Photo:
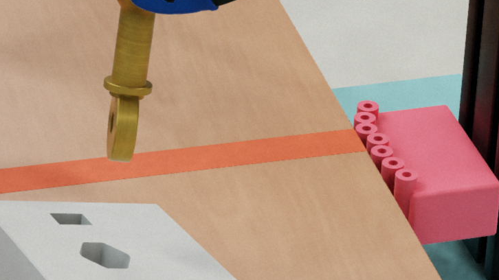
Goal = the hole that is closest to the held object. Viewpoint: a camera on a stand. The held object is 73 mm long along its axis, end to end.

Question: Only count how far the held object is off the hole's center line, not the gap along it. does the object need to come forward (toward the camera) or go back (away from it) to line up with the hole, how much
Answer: forward, 10.7 mm

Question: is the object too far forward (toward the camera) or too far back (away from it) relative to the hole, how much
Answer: too far back, 10.7 mm

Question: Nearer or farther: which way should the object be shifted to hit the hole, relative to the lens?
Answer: Nearer
